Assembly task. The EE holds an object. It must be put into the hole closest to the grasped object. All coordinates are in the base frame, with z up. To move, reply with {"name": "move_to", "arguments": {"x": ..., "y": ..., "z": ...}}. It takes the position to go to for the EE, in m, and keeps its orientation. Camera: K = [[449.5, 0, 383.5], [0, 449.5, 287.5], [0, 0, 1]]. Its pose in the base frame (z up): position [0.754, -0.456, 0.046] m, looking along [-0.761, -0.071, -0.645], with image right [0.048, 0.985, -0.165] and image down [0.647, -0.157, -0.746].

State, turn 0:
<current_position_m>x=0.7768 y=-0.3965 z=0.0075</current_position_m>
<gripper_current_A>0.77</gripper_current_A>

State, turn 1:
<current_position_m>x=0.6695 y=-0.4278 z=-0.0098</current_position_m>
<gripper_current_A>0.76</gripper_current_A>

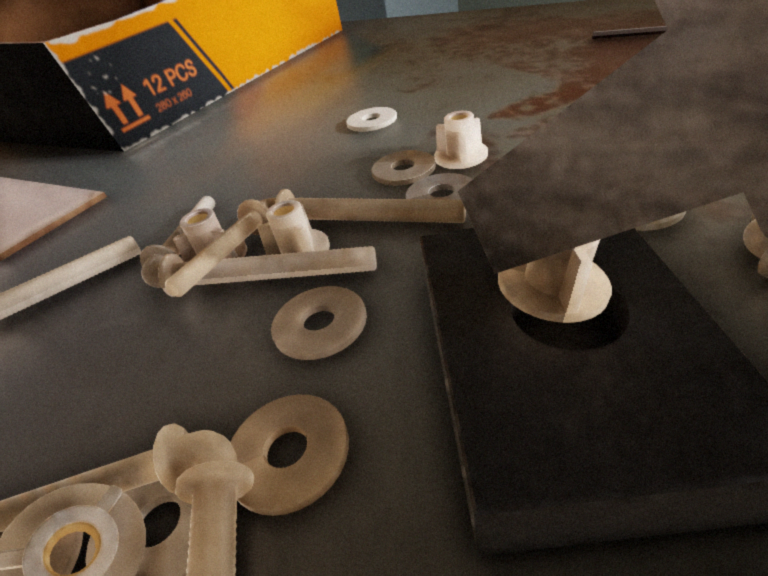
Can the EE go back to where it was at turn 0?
{"name": "move_to", "arguments": {"x": 0.7768, "y": -0.3965, "z": 0.0075}}
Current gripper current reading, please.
0.76 A
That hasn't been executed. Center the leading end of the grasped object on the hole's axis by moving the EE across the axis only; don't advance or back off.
{"name": "move_to", "arguments": {"x": 0.6732, "y": -0.4251, "z": -0.0098}}
